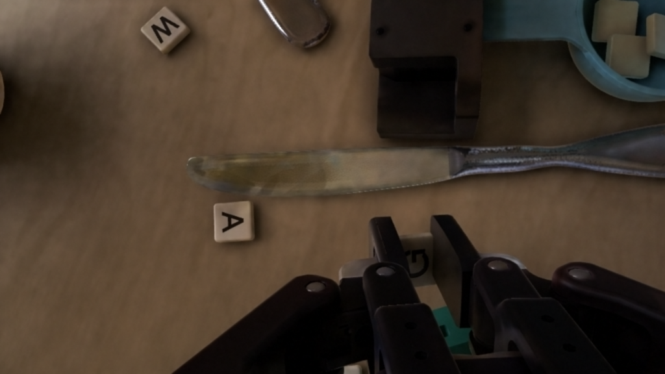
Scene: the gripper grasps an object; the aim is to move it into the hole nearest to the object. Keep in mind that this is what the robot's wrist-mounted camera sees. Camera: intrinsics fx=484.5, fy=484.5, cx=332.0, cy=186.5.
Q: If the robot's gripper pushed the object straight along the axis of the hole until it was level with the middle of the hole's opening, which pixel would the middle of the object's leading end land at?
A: (426, 337)

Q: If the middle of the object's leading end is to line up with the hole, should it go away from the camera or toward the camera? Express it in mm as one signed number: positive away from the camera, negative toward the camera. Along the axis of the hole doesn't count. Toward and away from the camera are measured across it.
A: 0.4

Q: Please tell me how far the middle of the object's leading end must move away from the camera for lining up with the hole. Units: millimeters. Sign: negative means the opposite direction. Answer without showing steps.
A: 0.4

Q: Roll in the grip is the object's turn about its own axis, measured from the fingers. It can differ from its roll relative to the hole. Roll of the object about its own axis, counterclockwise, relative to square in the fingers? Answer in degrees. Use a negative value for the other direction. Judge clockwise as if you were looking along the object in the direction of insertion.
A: 7

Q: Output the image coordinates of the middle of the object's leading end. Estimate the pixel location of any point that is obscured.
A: (411, 285)

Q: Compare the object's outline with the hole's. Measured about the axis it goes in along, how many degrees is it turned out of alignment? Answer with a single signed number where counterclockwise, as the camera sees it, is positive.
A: +5 degrees

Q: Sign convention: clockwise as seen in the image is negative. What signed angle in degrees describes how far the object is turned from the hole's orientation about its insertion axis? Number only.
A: 5

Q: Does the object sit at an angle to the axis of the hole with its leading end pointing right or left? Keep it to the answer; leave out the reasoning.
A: Left

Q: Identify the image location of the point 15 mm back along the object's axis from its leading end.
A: (410, 246)

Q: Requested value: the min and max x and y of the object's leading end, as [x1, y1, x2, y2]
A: [384, 280, 439, 292]

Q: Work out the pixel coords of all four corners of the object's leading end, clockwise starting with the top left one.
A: (384, 286), (434, 280), (439, 285), (387, 292)

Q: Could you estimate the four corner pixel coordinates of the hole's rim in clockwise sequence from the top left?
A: (391, 340), (445, 324), (451, 335), (395, 351)

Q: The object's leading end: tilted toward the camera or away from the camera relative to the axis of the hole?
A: Toward

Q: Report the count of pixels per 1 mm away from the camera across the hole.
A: 1.7

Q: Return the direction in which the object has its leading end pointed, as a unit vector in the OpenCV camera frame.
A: [0.06, 0.97, 0.24]

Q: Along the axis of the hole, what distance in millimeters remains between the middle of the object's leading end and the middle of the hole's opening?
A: 22.3 mm

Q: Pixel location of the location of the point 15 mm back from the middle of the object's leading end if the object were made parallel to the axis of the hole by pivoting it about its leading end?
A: (401, 249)
